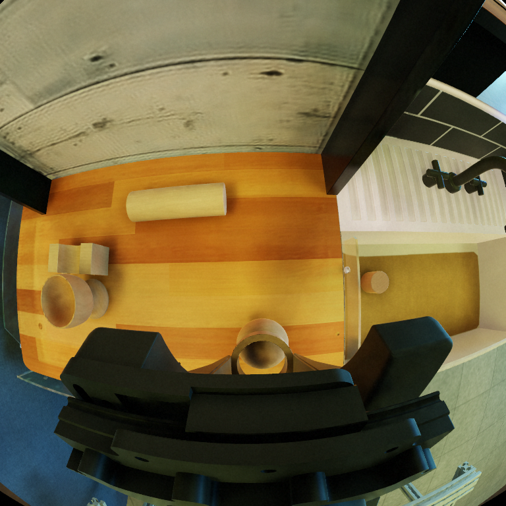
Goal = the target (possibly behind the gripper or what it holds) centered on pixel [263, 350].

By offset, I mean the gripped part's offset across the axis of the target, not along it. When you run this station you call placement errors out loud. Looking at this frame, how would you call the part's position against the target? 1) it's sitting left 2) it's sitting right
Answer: 1
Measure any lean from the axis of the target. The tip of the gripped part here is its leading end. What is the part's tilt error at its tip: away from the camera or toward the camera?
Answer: The tip is off by 4.3° away from the camera.
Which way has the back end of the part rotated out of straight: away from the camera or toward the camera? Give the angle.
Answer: Toward the camera, 4.3°
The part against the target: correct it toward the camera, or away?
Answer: toward the camera
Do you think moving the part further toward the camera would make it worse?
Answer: No
